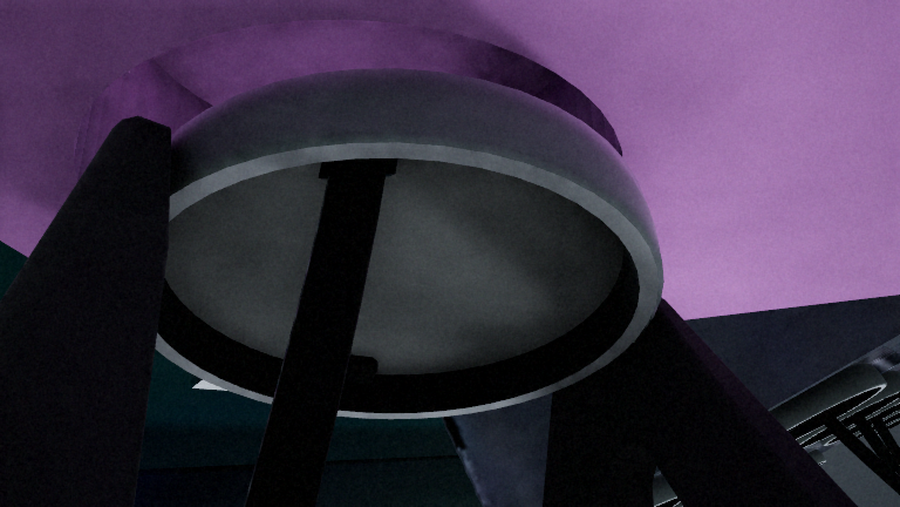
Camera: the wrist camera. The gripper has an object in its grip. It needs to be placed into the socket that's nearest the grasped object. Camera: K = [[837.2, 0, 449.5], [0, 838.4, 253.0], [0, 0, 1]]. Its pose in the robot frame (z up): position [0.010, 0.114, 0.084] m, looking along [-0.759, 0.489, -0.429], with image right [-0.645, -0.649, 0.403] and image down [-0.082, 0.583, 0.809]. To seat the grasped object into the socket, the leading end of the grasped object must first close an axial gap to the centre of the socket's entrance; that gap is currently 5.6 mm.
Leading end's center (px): (394,234)
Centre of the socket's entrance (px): (357,201)
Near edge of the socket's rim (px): (352,19)
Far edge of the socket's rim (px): (361,303)
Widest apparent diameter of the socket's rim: 550 px
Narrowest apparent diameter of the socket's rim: 281 px
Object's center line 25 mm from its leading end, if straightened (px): (395,502)
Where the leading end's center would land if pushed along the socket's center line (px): (394,184)
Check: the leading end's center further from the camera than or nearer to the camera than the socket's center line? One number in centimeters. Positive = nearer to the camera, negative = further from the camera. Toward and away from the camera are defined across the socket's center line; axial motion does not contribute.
+0.33
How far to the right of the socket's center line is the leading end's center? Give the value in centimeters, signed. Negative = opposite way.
+0.36
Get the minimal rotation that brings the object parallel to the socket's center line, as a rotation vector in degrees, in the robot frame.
[-5, -5, 3]
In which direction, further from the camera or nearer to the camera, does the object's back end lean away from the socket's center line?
Nearer
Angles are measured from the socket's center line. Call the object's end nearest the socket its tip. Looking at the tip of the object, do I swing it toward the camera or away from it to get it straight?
Toward
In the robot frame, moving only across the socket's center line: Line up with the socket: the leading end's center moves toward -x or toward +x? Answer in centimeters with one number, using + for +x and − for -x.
+0.04
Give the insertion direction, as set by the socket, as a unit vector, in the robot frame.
[-0.24, -0.29, -0.93]
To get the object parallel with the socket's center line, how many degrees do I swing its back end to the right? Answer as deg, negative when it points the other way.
+1
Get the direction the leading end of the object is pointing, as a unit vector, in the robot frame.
[-0.34, -0.20, -0.92]
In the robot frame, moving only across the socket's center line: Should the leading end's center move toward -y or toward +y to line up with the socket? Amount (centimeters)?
+y, 0.47 cm
